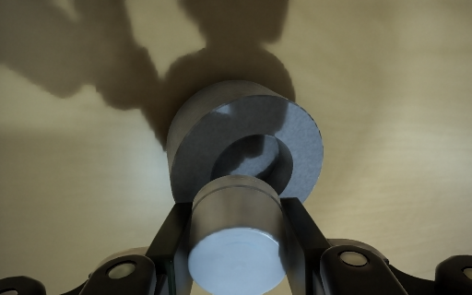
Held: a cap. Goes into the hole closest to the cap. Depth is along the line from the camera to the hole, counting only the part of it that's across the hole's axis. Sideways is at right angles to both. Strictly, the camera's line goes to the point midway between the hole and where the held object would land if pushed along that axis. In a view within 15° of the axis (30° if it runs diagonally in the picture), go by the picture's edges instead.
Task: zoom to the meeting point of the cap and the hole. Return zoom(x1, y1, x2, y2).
zoom(80, 20, 350, 290)
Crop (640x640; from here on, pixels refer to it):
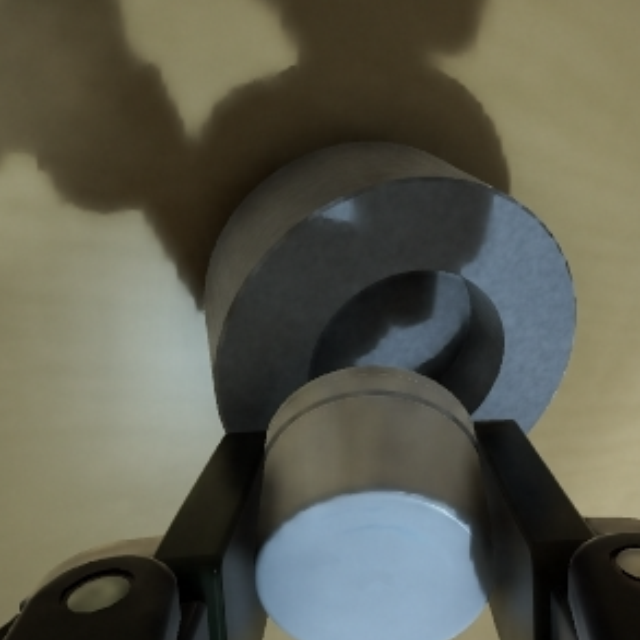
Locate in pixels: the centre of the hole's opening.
(410, 366)
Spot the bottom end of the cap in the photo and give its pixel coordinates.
(371, 455)
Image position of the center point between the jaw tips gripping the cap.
(372, 487)
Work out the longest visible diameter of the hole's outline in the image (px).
208 px
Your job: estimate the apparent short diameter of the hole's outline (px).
167 px
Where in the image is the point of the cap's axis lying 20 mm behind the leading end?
(374, 562)
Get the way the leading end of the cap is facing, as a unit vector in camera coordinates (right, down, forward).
[-0.02, -0.43, 0.90]
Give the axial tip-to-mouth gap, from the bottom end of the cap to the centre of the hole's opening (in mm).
13.2 mm
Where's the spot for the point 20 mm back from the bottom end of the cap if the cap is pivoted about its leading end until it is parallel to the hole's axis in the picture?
(418, 556)
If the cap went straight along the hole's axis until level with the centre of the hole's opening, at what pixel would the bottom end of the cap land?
(348, 407)
